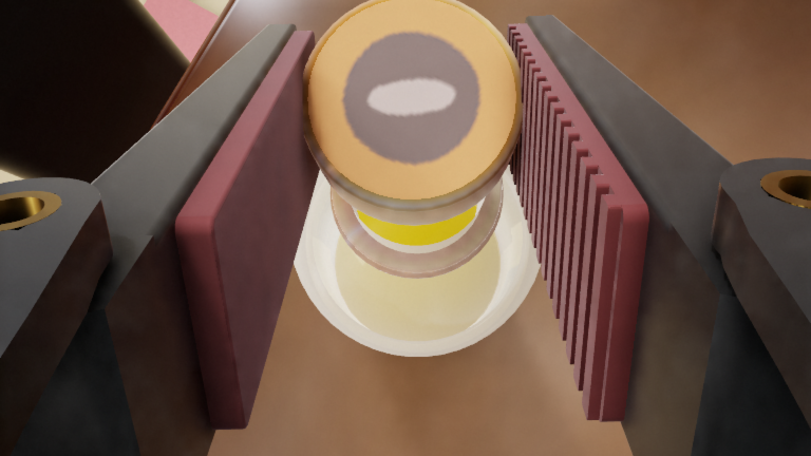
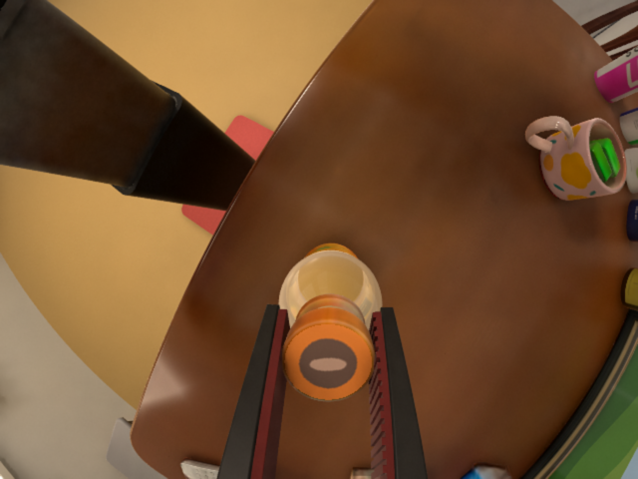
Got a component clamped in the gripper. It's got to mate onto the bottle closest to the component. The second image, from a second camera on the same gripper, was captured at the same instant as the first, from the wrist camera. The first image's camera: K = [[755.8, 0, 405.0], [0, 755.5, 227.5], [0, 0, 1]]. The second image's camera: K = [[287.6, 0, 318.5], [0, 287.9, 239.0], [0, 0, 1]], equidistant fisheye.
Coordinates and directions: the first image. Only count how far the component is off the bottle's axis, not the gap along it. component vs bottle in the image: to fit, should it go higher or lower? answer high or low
low
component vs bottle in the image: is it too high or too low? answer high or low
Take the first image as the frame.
high
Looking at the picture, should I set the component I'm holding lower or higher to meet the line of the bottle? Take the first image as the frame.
lower
